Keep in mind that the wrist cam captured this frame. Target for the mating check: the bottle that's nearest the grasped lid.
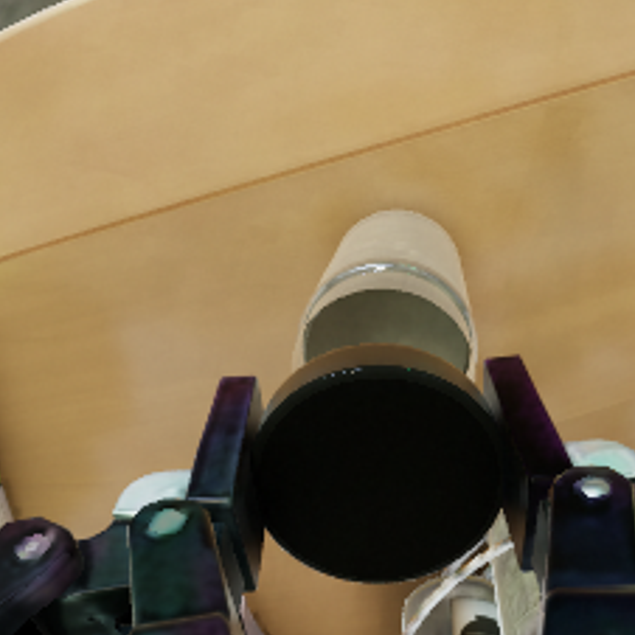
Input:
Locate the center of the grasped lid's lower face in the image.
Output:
(377, 454)
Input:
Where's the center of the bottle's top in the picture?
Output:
(385, 355)
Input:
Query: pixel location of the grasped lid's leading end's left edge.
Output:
(257, 440)
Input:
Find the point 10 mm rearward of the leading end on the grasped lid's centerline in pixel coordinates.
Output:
(378, 480)
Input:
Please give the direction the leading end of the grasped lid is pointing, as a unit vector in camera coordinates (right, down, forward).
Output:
[-0.02, -0.08, 1.00]
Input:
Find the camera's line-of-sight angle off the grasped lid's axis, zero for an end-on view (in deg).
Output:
28 deg
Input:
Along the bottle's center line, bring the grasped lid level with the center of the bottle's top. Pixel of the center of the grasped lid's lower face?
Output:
(386, 381)
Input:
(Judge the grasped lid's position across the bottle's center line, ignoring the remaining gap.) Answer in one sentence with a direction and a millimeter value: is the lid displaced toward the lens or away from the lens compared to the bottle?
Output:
It is displaced 6.6 mm away from the lens.
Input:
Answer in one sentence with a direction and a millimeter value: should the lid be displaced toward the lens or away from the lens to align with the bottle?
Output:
It should be displaced 6.6 mm toward the lens.
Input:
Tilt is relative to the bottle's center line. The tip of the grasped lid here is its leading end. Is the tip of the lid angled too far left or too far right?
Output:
Too far left
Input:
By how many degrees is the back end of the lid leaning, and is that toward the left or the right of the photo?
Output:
4°, toward the right.
